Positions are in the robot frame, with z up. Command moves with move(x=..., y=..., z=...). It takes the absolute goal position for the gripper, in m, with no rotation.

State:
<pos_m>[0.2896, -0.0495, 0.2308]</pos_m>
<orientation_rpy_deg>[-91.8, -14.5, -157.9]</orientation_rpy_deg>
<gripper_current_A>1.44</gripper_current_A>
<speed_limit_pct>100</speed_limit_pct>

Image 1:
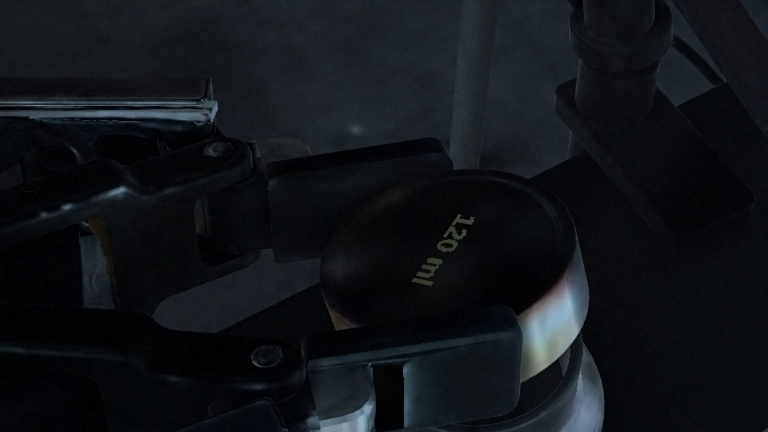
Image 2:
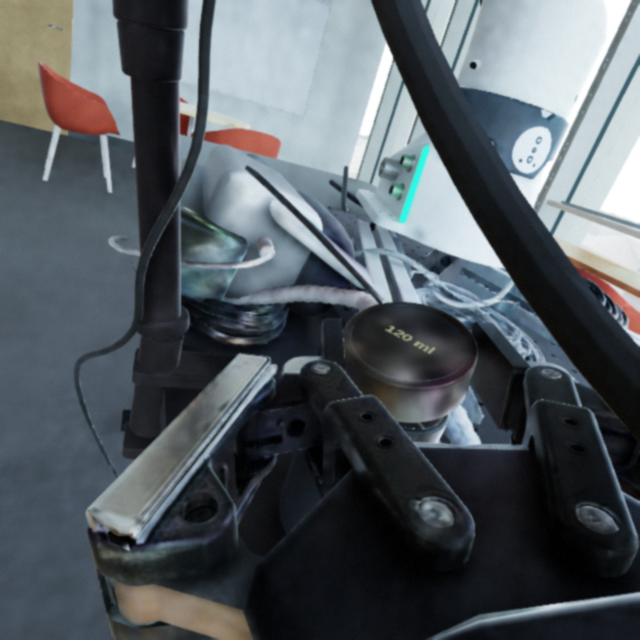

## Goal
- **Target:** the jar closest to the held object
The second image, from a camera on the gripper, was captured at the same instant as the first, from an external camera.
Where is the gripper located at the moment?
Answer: [0.2896, -0.0495, 0.2308]
